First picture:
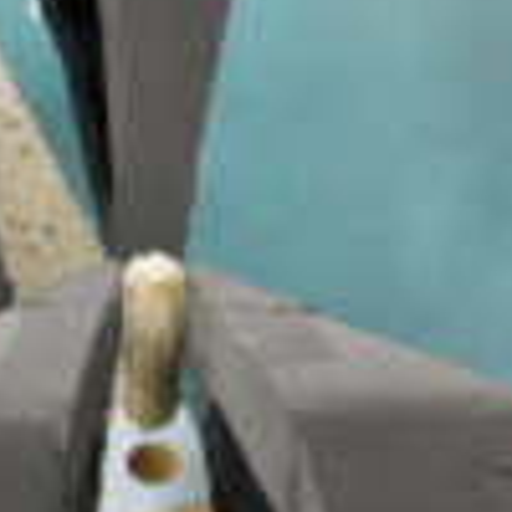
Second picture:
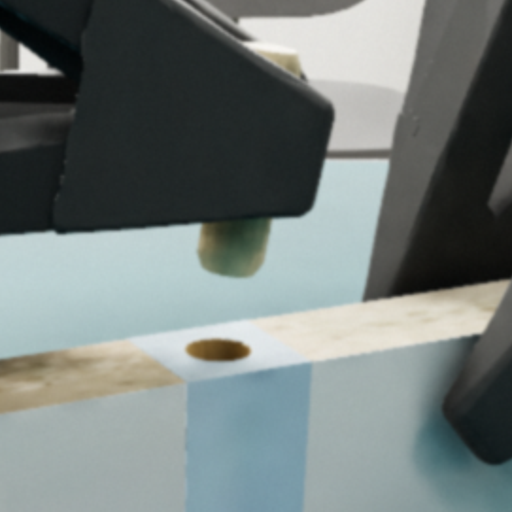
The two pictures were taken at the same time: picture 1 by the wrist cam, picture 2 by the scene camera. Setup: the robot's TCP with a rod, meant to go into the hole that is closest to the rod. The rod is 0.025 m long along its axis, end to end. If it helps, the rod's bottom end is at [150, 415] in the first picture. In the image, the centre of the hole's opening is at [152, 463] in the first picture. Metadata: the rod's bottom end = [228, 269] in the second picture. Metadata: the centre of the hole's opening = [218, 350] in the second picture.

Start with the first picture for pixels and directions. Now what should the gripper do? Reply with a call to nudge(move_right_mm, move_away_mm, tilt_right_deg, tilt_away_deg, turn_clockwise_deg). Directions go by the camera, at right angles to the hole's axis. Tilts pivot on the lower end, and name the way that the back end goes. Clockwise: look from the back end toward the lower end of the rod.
nudge(0.6, -0.7, 0, -7, 0)
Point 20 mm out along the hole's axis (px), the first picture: [156, 367]
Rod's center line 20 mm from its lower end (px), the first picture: [153, 298]
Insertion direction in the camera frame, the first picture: [0.01, 0.67, 0.74]
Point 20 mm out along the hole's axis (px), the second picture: [228, 181]
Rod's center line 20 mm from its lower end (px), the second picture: [260, 92]
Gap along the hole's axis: 10 mm
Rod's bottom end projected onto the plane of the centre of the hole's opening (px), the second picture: [223, 348]
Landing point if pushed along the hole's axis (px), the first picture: [149, 459]

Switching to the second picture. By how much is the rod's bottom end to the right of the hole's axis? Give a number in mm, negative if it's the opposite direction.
1
